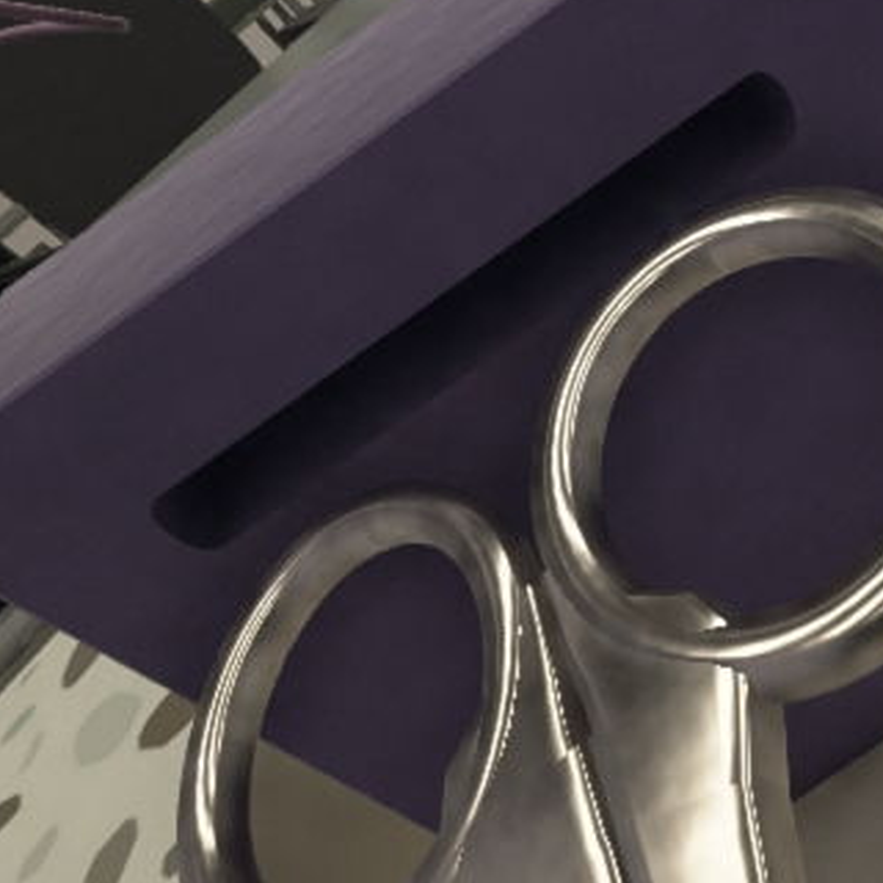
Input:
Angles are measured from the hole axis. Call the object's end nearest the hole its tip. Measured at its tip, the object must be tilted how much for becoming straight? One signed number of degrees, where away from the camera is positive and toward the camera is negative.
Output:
+10°
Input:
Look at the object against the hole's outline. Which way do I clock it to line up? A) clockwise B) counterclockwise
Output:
A
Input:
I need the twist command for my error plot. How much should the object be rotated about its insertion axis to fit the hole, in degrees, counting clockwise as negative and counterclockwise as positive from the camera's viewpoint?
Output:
-7°
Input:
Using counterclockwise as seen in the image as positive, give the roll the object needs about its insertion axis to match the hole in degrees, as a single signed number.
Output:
-7
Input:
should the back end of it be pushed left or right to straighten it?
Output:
left
